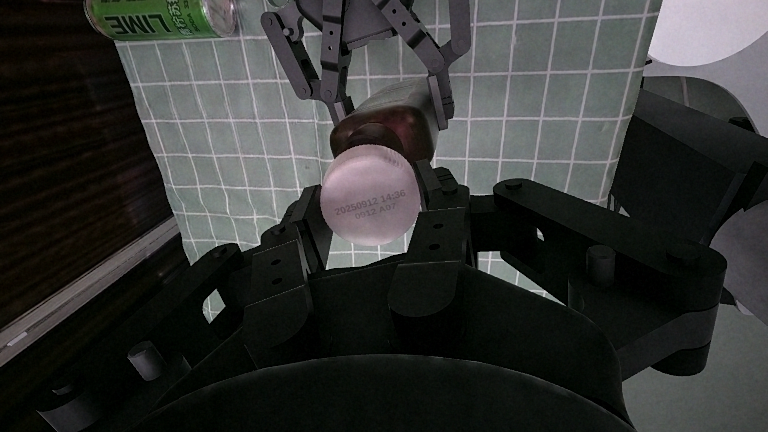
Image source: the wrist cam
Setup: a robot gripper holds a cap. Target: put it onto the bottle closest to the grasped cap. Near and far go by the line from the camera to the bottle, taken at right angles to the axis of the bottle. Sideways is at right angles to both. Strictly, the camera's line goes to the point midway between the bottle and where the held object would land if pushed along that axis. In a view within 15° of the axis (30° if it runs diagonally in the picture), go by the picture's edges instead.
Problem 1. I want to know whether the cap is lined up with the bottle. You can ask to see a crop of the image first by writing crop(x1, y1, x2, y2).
crop(310, 60, 520, 270)
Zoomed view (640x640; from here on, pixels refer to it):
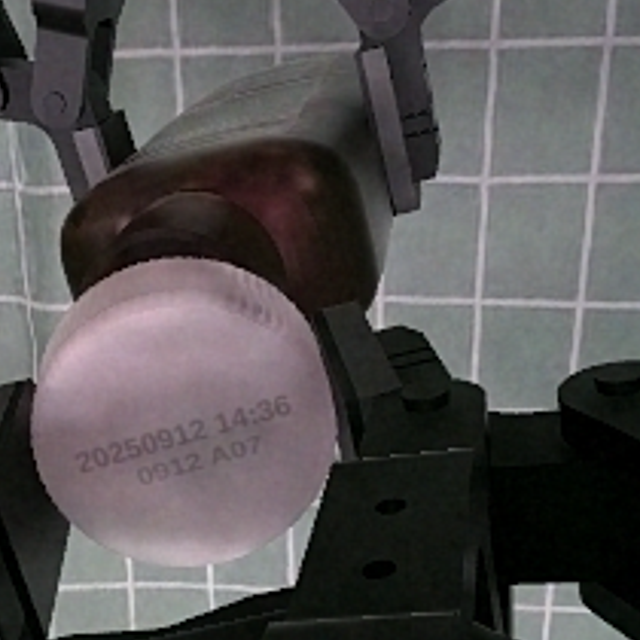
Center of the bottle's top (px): (172, 326)
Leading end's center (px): (183, 395)
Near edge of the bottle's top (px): (221, 243)
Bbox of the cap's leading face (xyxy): [38, 255, 325, 518]
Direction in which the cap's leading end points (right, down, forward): [-0.05, -0.49, 0.87]
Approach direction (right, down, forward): [0.19, -0.47, 0.86]
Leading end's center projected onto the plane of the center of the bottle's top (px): (225, 319)
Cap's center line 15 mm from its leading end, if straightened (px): (158, 440)
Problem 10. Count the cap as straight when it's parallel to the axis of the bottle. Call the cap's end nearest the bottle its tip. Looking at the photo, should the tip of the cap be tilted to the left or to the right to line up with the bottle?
To the right.
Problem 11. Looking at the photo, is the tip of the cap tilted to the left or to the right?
To the left.
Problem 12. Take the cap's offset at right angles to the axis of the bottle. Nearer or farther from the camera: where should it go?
farther
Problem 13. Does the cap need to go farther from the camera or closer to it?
Farther from the camera, by 6.4 mm.
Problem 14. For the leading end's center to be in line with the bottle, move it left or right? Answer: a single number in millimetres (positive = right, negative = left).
-7.1
